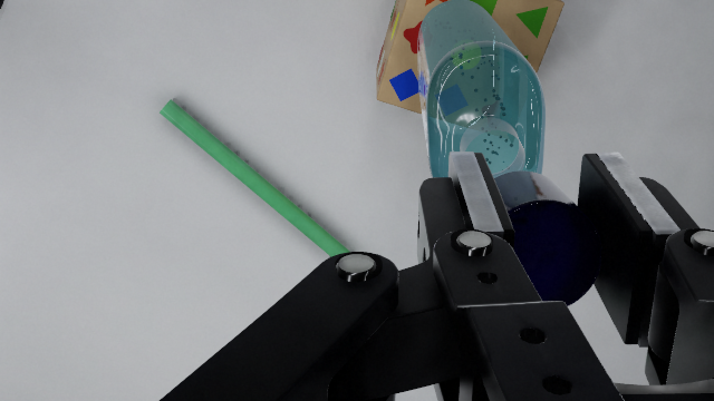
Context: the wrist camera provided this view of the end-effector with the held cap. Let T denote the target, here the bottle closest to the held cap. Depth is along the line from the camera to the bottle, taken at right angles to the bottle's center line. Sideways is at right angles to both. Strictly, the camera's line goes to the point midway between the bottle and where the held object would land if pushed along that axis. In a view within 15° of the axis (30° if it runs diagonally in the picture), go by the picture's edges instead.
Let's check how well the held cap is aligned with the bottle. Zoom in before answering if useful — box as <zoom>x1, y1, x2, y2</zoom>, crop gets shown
<zoom>340, 30, 660, 350</zoom>
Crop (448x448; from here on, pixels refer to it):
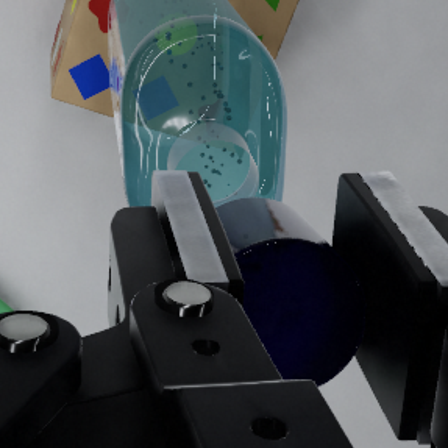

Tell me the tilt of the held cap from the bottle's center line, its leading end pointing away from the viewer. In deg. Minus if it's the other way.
7

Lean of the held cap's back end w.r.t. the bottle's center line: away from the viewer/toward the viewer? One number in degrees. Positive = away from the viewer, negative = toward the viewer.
-7

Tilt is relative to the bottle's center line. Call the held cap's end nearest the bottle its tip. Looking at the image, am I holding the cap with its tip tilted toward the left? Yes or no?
Yes

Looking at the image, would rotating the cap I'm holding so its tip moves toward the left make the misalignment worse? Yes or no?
Yes

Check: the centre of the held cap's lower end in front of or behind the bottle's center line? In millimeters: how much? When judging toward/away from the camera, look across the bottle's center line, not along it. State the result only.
7 mm behind

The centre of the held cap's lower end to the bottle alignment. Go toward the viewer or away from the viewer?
Toward
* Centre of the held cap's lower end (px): (250, 265)
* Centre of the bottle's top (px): (211, 163)
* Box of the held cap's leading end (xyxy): [179, 196, 321, 331]
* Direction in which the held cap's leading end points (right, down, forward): [0.03, -0.26, 0.96]
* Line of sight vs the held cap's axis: 19 deg
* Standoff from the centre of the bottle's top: 32 mm
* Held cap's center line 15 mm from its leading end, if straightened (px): (265, 307)
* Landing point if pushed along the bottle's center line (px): (224, 194)
